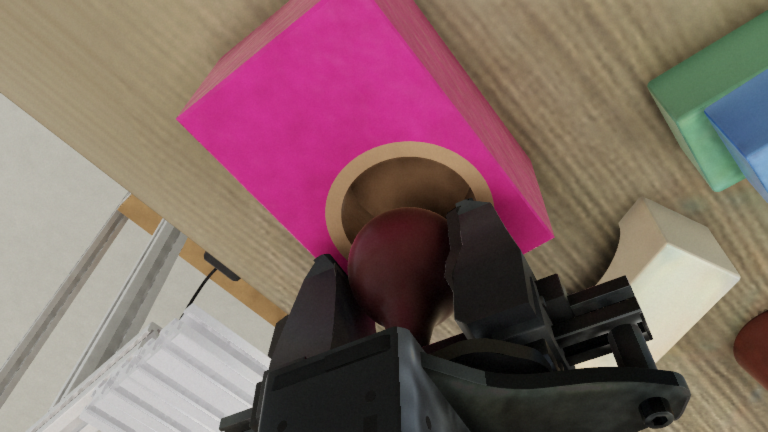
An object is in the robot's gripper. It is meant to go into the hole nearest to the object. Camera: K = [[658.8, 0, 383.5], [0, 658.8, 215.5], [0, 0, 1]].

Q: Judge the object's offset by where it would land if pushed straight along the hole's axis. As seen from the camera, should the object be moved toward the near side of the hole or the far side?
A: near
